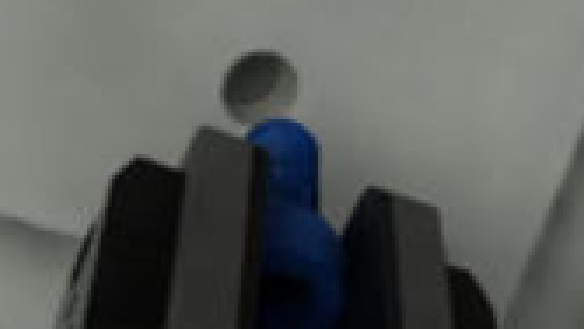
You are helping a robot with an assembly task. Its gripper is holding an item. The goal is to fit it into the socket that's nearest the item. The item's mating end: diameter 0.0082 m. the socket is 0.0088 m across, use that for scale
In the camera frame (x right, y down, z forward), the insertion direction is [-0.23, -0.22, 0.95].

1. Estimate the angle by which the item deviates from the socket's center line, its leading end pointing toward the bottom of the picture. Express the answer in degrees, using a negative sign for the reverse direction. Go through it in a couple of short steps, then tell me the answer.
Leading end at x=280, y=149
20 mm back along its center line: x=278, y=254
If it were straight, that would be at x=326, y=211
The difference has a component of 43.3 px toward the bottom of the picture
At about 9.6 px/mm, that's 43.3 / 9.6 = 4.5 mm
Its rear end leans asin(4.5 / 20) = 13° that way, so its leading end points toward the top of the picture
=> -13
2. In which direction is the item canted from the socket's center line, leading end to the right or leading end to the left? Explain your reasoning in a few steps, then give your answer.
Leading end at x=280, y=149
20 mm back along its center line: x=278, y=254
If it were straight, that would be at x=326, y=211
The difference has a component of 45.4 px to the left
At about 9.9 px/mm, that's 45.4 / 9.9 = 4.6 mm
Its rear end leans asin(4.6 / 20) = 13° that way, so its leading end points to the right
=> Right
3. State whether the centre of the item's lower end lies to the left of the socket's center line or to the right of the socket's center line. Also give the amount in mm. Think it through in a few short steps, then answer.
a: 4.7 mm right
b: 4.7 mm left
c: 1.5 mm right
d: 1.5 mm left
Leading end at x=280, y=149, socket at x=260, y=90
Gap along the axis ≈ 16.7 mm
Pushed straight in, it lands at x=248, y=105
Its miss has a component of 12.5 px to the left
Scale that way ≈ 8.51 px/mm
Offset = 12.5 / 8.51 = 1.5 mm
=> d
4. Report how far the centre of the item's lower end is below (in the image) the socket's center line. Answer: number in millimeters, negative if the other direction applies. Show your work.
Leading end at x=280, y=149, socket at x=260, y=90
Gap along the axis ≈ 16.7 mm
Pushed straight in, it lands at x=248, y=105
Its miss has a component of 14.5 px toward the bottom of the picture
Scale that way ≈ 8.34 px/mm
Offset = 14.5 / 8.34 = 1.7 mm
=> 1.7
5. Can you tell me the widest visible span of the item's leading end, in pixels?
76
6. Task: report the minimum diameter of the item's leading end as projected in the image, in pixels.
65
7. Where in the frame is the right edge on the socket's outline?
x=298, y=87
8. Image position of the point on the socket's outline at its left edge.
x=222, y=92
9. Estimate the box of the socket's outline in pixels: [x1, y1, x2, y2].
[222, 52, 298, 127]
